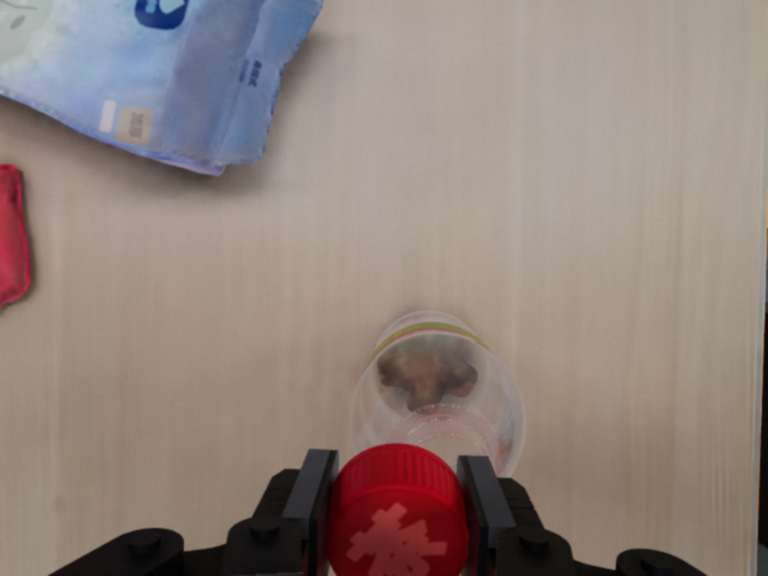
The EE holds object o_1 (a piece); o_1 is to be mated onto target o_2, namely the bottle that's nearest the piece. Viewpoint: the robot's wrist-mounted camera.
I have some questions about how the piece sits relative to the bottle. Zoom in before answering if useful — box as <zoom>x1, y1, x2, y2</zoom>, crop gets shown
<zoom>200, 216, 560, 576</zoom>
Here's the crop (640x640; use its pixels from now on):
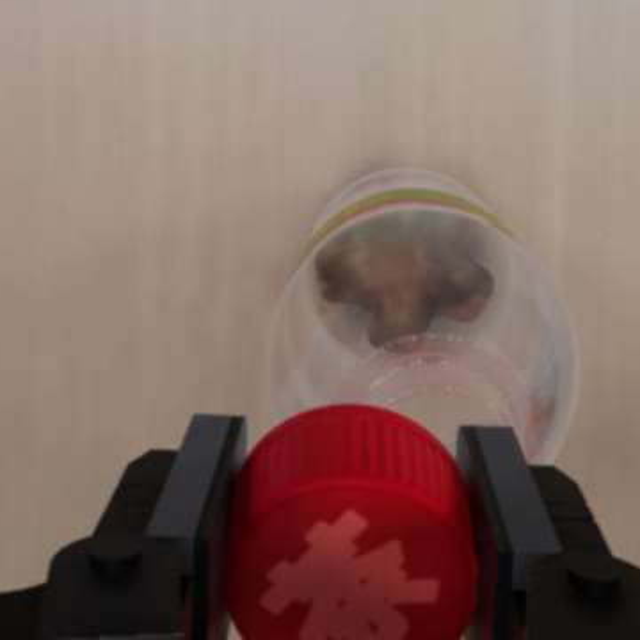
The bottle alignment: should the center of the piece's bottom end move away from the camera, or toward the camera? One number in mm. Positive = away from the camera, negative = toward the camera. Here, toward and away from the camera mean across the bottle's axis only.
0.6
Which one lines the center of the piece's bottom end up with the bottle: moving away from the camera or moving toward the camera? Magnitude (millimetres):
away, 0.6 mm
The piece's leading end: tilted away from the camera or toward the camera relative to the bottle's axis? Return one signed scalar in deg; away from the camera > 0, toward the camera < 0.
-13.3
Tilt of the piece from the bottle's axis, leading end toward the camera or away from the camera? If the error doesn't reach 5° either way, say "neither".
toward
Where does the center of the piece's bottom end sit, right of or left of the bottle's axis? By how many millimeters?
left, 11.6 mm
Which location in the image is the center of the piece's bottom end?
[350, 509]
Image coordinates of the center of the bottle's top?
[438, 475]
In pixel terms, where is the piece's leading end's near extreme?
[347, 402]
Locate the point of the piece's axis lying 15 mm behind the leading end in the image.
[349, 585]
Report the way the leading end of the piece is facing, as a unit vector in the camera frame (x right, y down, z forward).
[0.03, -0.25, 0.97]
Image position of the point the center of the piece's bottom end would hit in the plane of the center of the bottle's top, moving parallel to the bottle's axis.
[353, 470]
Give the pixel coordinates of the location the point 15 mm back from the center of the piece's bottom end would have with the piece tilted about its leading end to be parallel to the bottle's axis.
[345, 556]
